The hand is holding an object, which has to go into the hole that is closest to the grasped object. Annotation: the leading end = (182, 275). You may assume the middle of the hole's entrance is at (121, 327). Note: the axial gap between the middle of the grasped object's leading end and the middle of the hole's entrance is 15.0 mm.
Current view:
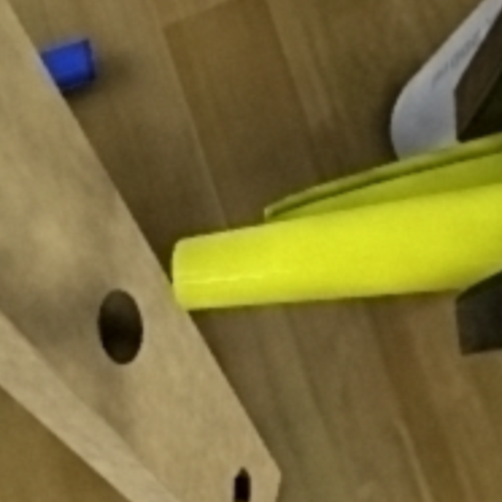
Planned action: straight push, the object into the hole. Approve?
No. Tilt the object's back end 2.8 degrees up in the image and 9.6 degrees towards the camera, pivoting on its leading end. Shift the object 7.0 mm down in the image and 2.8 mm away from the camera. Then push it straight in.
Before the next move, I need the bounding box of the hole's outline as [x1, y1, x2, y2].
[98, 289, 142, 364]
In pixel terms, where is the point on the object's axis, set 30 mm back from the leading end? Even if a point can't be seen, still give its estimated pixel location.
(424, 242)
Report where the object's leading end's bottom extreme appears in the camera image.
(185, 309)
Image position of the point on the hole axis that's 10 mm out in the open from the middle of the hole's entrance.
(168, 321)
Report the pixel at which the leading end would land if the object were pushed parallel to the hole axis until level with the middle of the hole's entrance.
(107, 290)
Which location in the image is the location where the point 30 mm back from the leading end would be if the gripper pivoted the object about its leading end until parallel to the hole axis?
(425, 227)
